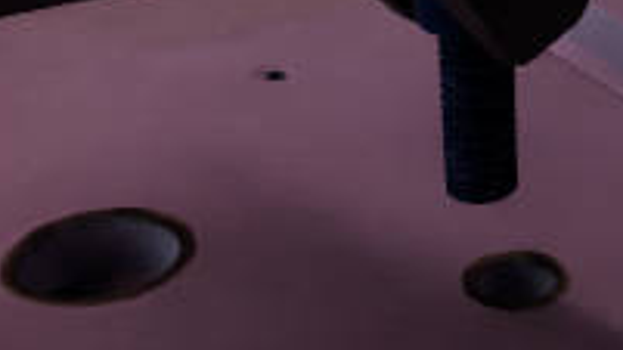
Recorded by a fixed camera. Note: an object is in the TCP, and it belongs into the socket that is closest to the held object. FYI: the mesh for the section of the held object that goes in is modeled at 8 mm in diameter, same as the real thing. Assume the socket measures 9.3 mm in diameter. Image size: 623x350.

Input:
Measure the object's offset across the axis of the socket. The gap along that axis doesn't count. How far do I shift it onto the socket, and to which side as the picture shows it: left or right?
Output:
4 mm to the right
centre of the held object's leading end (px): (481, 186)
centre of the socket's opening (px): (516, 279)
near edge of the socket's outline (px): (517, 301)
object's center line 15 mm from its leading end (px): (477, 62)
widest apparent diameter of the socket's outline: 81 px
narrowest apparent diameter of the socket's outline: 43 px
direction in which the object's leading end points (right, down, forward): [0.00, 0.88, 0.47]
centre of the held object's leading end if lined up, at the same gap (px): (514, 183)
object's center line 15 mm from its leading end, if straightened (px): (478, 61)
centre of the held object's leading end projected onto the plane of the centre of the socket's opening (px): (484, 282)
